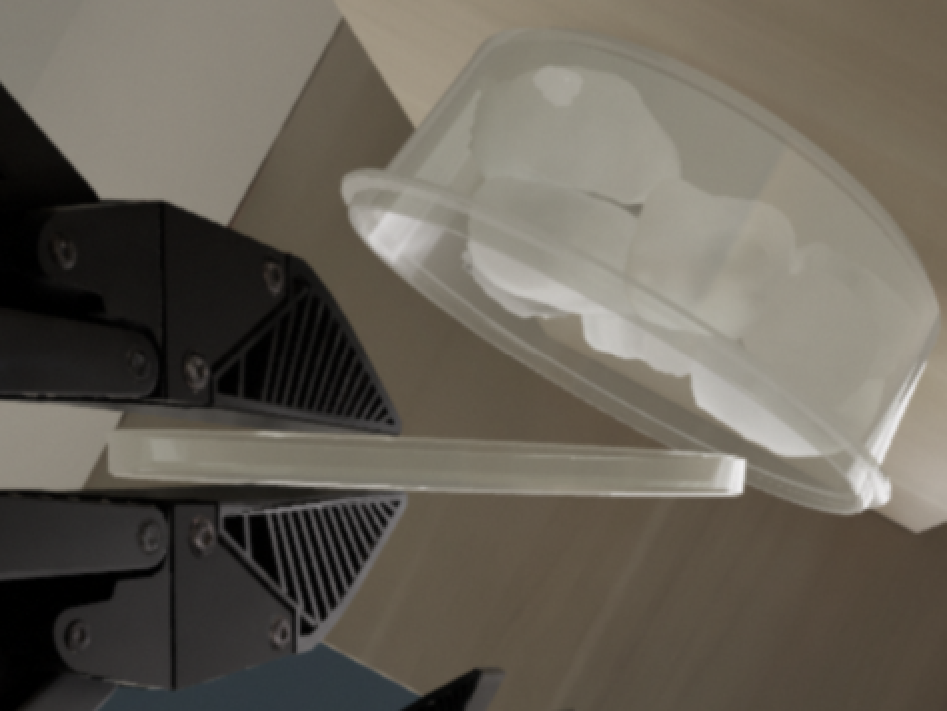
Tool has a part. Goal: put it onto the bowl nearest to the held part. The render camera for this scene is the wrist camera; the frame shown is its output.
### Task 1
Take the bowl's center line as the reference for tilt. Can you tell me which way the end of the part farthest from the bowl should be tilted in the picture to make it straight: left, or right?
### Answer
Left
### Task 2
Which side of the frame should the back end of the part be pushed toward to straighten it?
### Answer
Left
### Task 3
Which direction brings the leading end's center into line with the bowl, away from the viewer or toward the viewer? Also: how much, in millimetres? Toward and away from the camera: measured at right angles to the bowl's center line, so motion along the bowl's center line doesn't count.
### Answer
Unclear from this view: somewhere between 20.0 mm toward and 6.0 mm toward. I'd look again from closer, or from another side.
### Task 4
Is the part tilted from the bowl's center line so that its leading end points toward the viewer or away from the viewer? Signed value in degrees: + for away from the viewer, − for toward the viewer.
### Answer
-1
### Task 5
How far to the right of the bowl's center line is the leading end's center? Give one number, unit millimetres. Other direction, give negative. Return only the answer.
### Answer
-28.2
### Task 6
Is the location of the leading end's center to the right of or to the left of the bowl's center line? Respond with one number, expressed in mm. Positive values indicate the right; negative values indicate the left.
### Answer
-28.2
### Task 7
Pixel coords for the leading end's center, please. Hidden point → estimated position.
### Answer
[451, 447]
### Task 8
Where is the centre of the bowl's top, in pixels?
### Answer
[614, 379]
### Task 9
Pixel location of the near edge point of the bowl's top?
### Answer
[662, 337]
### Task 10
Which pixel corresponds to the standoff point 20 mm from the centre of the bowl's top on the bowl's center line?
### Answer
[578, 446]
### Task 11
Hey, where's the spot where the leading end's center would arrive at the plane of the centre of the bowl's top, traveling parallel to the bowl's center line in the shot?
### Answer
[516, 327]
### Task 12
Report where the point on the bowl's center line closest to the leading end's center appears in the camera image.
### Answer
[549, 499]
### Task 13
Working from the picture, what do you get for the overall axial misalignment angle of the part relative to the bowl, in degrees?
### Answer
27
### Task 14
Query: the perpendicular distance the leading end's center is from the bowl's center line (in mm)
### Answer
29.8
